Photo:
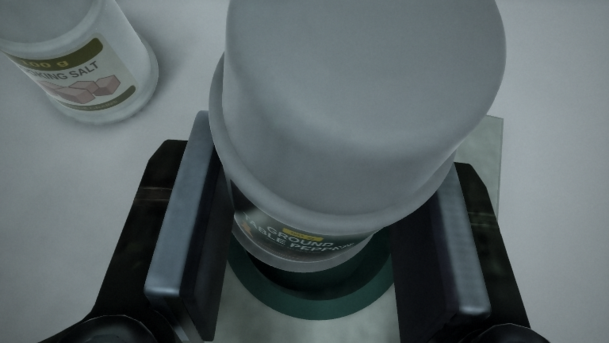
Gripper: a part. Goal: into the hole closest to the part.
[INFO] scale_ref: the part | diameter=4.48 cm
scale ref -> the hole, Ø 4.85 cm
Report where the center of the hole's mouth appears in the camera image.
[319, 214]
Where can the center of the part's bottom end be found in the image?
[303, 188]
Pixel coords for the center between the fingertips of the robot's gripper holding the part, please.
[313, 151]
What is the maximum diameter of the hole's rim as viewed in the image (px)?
164
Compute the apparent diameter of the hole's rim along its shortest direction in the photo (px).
159
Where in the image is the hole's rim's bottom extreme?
[320, 300]
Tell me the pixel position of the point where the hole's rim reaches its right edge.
[397, 215]
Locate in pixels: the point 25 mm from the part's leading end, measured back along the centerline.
[315, 158]
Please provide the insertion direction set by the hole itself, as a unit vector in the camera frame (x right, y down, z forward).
[-0.13, 0.21, 0.97]
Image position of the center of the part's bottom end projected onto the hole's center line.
[325, 211]
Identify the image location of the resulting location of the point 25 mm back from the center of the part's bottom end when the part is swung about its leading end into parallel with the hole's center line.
[317, 168]
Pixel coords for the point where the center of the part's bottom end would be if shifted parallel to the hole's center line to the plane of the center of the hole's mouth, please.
[299, 193]
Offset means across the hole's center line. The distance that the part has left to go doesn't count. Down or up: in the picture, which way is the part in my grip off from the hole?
up
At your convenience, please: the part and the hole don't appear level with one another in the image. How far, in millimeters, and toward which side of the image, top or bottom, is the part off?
Toward the top, 6 mm
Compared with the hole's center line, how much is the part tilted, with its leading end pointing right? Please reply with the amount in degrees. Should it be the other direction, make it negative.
1
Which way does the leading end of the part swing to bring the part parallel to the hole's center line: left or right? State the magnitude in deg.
1° left
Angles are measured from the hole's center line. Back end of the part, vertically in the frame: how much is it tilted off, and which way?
5°, up
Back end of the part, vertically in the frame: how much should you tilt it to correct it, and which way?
5°, down
